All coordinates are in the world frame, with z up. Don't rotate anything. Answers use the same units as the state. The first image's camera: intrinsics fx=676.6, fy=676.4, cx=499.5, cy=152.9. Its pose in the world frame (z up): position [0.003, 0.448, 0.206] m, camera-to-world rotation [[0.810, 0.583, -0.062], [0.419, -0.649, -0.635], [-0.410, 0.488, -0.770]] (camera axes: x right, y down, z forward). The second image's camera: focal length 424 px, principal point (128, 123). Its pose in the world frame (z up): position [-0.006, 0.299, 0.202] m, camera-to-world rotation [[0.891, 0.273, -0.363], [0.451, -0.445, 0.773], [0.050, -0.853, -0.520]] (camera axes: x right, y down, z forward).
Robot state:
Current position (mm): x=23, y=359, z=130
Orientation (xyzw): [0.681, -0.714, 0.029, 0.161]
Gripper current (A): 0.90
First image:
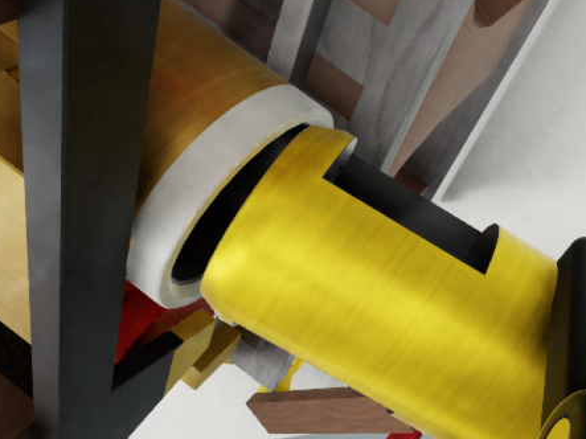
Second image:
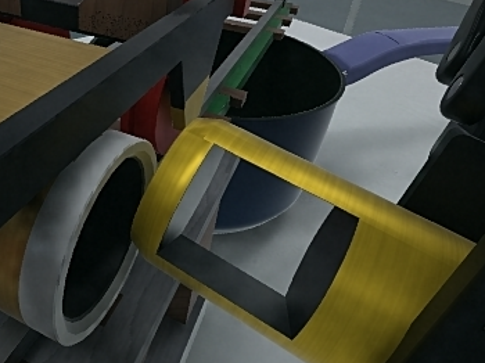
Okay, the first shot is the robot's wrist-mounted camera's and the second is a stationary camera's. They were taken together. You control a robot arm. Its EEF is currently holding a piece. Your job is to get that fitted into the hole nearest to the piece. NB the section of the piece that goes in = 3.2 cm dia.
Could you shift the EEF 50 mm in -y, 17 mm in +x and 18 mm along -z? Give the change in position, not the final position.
x=17, y=-50, z=-18

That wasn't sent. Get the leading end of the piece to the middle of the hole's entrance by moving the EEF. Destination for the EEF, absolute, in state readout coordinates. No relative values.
x=18, y=346, z=122
